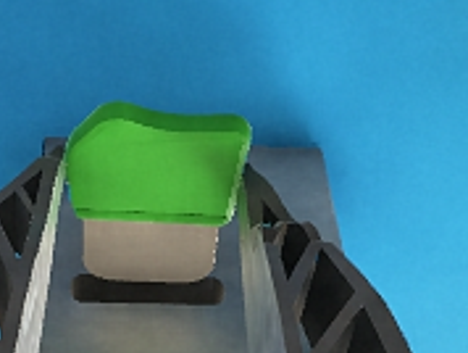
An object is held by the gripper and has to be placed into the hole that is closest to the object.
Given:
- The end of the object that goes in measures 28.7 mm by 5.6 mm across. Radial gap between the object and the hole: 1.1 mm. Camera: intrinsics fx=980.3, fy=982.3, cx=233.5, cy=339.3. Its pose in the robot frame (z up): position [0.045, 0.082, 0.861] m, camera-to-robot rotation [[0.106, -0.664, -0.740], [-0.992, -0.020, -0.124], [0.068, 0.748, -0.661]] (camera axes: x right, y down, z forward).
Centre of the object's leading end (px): (147, 281)
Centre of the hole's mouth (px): (148, 289)
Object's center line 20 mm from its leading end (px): (151, 220)
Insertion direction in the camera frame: [-0.11, 0.66, 0.74]
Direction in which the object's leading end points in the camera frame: [-0.11, 0.49, 0.87]
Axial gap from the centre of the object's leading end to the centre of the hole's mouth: 4 mm
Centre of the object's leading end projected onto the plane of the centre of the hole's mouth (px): (146, 295)
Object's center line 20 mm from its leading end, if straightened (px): (152, 202)

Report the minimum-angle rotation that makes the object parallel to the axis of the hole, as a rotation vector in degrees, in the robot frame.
[0, 13, 0]

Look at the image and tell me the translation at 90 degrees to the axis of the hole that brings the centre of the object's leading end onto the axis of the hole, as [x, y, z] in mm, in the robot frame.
[0.0, -0.3, -1.8]

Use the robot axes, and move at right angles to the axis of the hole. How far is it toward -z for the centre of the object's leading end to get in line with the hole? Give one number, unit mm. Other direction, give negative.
+2

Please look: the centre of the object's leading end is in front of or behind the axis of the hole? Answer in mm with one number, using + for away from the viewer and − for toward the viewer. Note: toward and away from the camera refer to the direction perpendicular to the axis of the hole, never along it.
-2

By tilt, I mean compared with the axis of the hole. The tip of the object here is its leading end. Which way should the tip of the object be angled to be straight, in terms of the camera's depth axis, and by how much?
Toward the camera, 13°

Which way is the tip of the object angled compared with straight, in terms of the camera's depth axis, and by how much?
Away from the camera, 13°

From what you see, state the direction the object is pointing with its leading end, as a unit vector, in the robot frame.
[-0.98, -0.01, -0.22]
